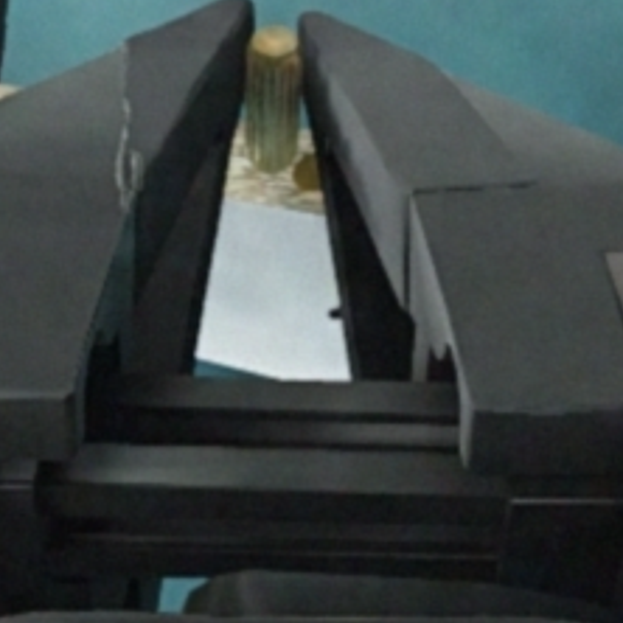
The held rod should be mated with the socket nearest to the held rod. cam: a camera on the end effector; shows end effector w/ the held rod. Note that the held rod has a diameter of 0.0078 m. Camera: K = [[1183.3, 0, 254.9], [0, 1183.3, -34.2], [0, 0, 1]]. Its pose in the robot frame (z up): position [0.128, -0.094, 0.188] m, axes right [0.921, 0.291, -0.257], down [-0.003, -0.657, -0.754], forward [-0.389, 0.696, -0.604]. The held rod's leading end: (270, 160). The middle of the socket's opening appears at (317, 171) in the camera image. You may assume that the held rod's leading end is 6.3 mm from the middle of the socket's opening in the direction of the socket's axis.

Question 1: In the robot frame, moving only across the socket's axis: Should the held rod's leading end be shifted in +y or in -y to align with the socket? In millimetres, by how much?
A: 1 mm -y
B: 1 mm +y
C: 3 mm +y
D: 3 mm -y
C
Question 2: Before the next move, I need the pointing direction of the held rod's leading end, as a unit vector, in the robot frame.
[-0.27, -0.05, -0.96]
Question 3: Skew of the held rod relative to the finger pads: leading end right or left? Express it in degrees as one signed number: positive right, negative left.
0
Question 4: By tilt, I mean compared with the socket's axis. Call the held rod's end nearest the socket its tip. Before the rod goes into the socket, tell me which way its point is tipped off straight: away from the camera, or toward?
Away
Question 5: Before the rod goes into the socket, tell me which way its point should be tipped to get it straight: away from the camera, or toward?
Toward
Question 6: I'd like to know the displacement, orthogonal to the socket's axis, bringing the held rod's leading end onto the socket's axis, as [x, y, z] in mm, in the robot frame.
[4.9, 3.5, 0.0]
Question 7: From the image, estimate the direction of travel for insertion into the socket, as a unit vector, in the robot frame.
[0.00, 0.00, -1.00]
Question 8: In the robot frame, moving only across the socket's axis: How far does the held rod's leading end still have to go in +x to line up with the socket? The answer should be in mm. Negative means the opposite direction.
5
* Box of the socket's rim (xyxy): [291, 151, 343, 192]
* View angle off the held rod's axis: 40°
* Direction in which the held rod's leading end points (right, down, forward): [-0.02, 0.76, 0.65]
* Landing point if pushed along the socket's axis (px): (281, 187)
